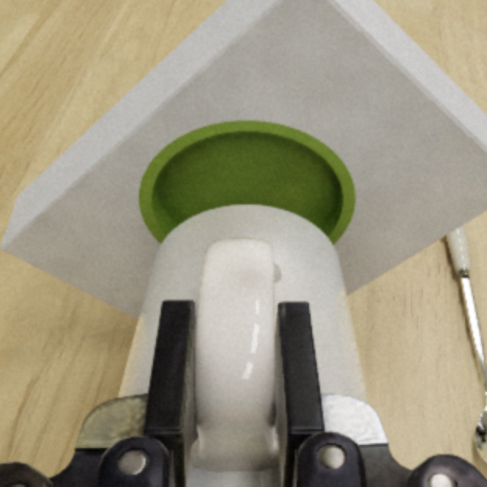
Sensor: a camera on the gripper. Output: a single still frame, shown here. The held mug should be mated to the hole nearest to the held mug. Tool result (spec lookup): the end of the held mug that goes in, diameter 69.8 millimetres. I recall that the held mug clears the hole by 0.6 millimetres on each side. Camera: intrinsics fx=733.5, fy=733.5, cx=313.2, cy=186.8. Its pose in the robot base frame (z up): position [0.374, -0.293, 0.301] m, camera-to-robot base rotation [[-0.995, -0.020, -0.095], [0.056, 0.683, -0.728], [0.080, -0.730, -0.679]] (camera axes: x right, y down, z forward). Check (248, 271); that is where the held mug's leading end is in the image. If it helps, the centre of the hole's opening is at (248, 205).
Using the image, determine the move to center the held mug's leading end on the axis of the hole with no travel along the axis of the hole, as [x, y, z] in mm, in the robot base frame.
[0.3, 0.0, 16.4]

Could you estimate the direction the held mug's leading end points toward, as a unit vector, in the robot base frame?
[-0.01, -1.00, -0.07]

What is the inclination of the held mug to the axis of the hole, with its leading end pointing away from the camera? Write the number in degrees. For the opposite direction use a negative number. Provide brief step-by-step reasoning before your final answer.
If it were straight, the held mug would be seen about 50° from end-on
It's seen about 46° from end-on
Its rear end leans 50 - 46 = 4° closer to the camera, so its leading end points farther from the camera
=> 4

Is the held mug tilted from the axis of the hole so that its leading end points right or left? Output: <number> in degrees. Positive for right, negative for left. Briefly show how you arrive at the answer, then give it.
Leading end at (248, 271)
50 mm back along its center line: (244, 384)
If it were straight, that would be at (246, 390)
The difference has a component of 1.7 px left
At about 3.14 px/mm, that's 1.7 / 3.14 = 0.5 mm
Its rear end leans asin(0.5 / 50) = 1° that way, so its leading end points right
=> 1

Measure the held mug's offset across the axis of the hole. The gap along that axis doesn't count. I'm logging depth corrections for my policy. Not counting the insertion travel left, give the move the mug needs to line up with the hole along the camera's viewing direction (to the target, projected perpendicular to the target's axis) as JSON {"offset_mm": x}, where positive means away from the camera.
{"offset_mm": -16.4}

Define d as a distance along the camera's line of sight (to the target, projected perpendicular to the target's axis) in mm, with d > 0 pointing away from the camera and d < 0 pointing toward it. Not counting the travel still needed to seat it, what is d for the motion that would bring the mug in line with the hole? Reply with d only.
-16.4

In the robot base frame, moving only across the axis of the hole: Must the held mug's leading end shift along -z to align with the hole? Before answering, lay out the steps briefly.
Move right ≈ -0.2 mm, along [-1.00, 0.00, 0.01]
Move farther from the camera ≈ -16.4 mm, along [-0.01, 0.00, -1.00]
z: -0.2 × 0.01 + -16.4 × -1.0 = 16.4 mm
=> no

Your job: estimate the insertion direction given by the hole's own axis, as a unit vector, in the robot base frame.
[0.00, -1.00, 0.00]

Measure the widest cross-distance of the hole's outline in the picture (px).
191 px

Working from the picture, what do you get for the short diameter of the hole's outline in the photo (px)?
136 px

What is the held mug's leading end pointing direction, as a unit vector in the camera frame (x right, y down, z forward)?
[-0.05, -0.63, 0.77]

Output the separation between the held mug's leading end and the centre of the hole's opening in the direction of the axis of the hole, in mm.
18.0 mm

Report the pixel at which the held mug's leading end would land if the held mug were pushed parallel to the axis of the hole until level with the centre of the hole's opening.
(248, 235)
